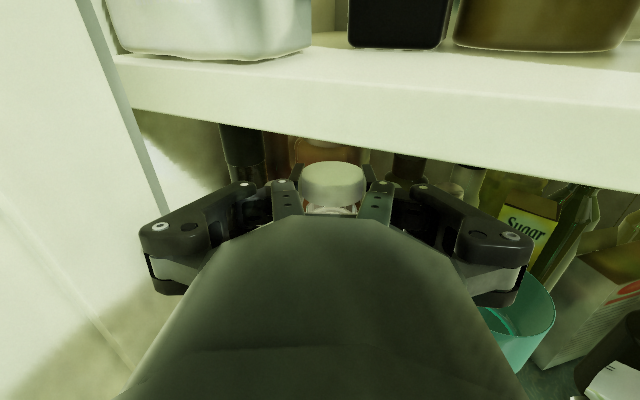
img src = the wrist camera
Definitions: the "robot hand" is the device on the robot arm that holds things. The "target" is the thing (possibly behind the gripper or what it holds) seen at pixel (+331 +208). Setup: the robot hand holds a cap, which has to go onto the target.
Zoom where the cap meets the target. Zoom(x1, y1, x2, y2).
zoom(270, 150, 370, 250)
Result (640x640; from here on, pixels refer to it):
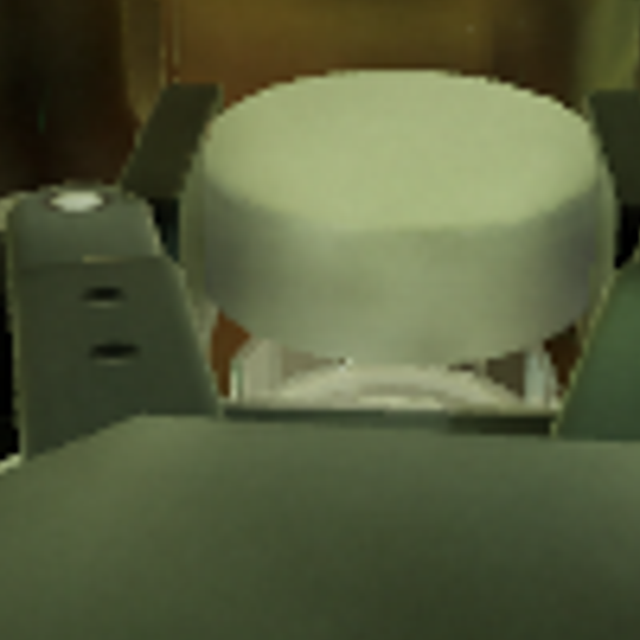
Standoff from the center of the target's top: 13 mm
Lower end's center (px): [398, 266]
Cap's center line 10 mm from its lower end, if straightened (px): [400, 180]
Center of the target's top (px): [394, 374]
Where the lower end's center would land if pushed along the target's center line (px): [396, 375]
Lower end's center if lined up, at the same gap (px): [396, 265]
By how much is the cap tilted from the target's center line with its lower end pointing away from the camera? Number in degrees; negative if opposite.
-5
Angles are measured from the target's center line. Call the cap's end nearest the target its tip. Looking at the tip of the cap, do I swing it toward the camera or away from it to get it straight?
Away
